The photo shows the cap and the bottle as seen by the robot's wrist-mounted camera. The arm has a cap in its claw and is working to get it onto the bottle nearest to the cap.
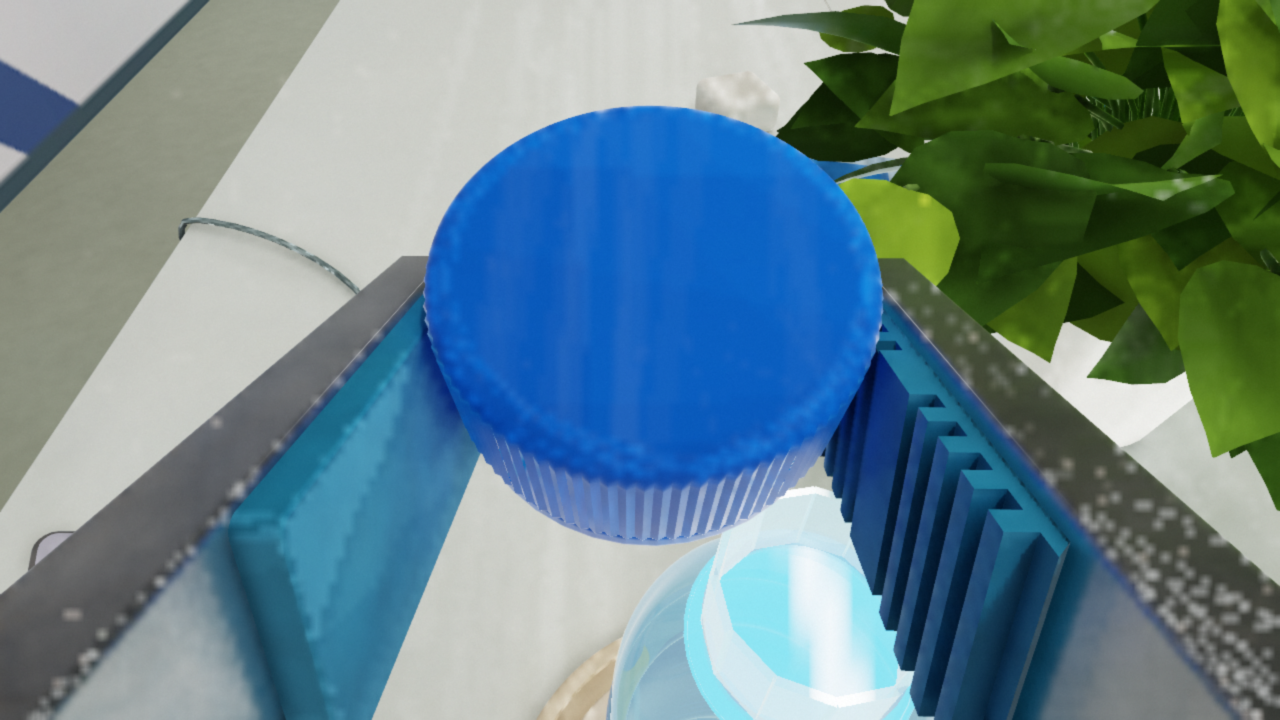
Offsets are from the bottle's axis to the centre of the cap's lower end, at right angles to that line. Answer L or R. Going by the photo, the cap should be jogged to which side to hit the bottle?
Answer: R
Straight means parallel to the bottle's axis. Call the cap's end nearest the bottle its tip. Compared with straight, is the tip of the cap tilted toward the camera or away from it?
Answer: The tip is tilted 13° away from the camera.
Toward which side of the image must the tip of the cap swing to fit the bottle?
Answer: Right
